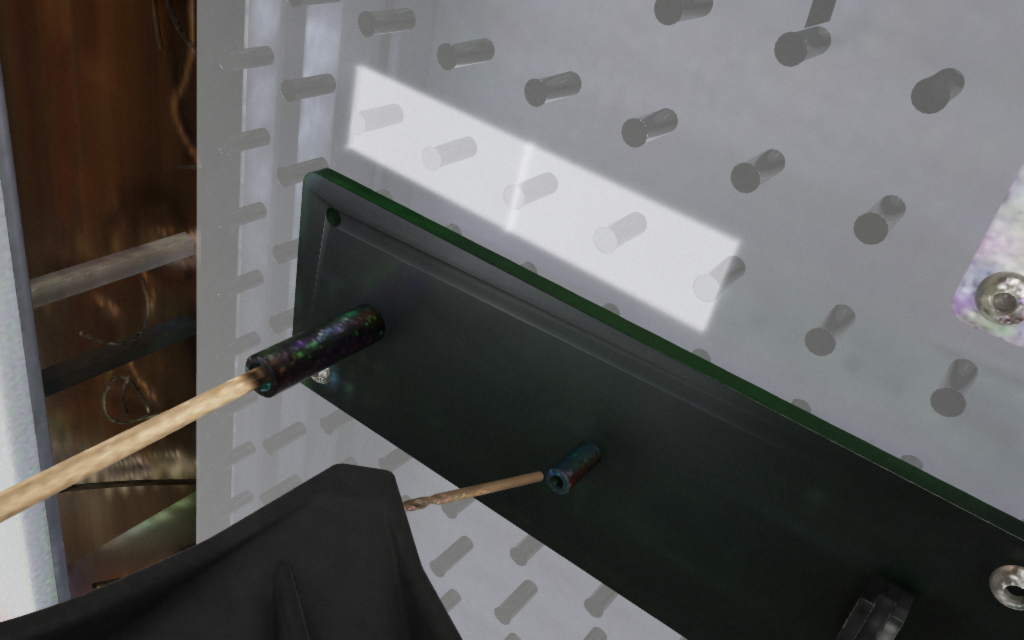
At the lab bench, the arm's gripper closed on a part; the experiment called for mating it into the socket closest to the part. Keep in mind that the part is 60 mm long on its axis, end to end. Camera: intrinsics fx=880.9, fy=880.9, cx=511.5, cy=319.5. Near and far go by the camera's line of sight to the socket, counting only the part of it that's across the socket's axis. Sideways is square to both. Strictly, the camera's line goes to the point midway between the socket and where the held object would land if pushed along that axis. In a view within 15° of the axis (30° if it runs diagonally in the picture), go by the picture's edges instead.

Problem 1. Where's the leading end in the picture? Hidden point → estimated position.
(540, 476)
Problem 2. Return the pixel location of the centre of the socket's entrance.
(556, 482)
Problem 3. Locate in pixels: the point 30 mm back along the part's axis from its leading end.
(436, 499)
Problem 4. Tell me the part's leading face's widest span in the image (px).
10 px
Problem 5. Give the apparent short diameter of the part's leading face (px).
7 px
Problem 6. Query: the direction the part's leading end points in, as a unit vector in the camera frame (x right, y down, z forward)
[0.72, -0.04, 0.69]
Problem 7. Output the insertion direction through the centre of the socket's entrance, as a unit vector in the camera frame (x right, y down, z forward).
[0.57, -0.34, 0.75]
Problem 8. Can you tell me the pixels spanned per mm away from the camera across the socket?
3.1
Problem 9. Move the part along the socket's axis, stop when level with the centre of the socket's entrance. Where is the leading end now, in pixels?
(544, 472)
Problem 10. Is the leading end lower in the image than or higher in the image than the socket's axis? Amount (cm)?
higher, 0.3 cm
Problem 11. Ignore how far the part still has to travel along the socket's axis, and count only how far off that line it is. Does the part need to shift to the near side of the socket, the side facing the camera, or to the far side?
near
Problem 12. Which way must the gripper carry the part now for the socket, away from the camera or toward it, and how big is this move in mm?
Toward the camera, 1 mm.
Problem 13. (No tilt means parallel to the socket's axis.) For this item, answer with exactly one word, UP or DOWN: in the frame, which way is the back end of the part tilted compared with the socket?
UP
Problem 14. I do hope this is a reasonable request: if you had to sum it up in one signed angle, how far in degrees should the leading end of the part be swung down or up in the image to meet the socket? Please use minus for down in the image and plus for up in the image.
+19.4°
